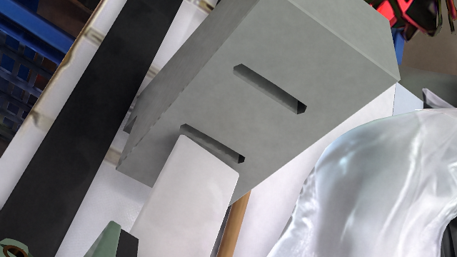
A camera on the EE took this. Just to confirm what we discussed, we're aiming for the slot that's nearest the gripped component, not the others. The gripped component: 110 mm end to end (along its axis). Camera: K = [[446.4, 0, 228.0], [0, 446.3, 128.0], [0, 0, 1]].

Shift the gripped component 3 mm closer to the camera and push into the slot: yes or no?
No. Tilt the gripped component's rear end 8.6° right, pivoting on its leading end. Then make that move, and slide it straight in.
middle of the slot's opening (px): (212, 144)
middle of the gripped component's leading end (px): (210, 155)
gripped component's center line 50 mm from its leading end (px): (171, 244)
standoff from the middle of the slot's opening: 5 mm
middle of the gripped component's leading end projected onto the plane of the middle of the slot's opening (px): (212, 147)
